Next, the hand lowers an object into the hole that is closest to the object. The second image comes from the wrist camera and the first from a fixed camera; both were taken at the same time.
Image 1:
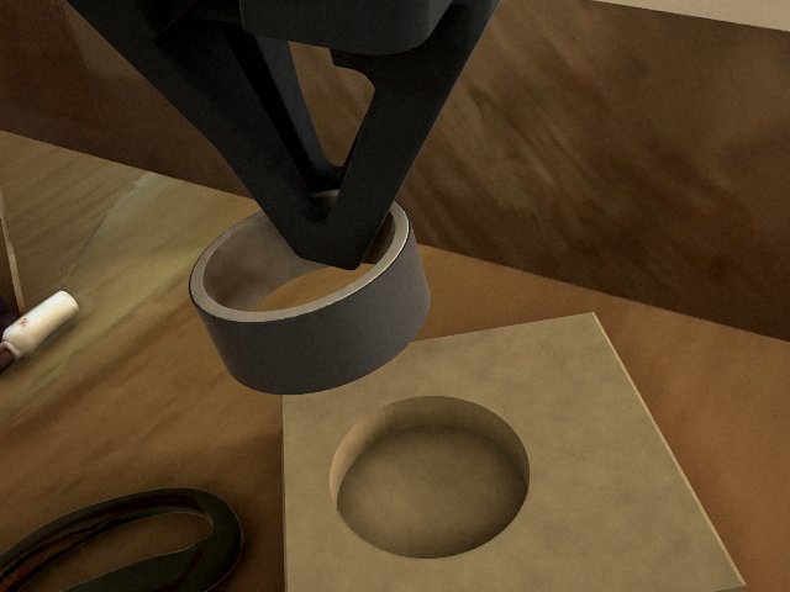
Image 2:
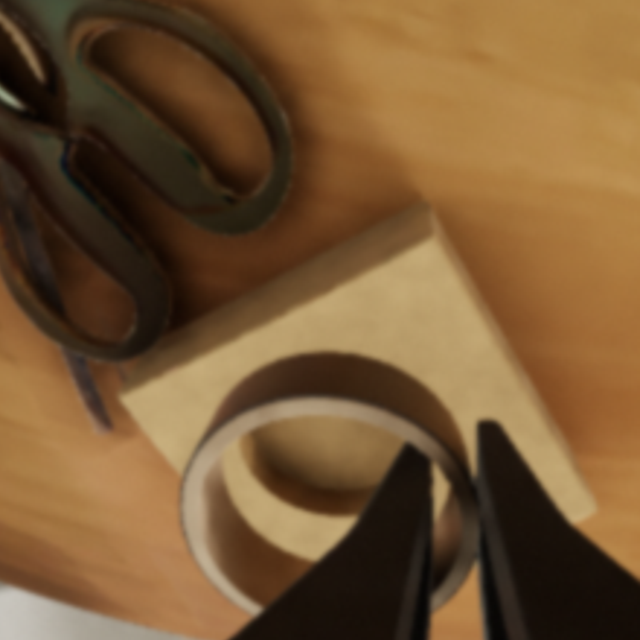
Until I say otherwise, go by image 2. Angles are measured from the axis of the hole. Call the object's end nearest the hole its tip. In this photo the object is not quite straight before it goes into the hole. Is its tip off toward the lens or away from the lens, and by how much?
Away from the lens, 8.5°
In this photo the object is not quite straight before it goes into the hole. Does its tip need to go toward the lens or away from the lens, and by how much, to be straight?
Toward the lens, 8.5°
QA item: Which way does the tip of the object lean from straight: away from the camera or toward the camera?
The tip leans 8.5° away from the camera.
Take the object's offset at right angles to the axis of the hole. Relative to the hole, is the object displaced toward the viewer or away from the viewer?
Toward the viewer
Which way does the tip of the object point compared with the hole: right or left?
Right
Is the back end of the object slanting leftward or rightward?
It slants leftward.
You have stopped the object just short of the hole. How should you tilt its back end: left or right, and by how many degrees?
Right, 1.8°
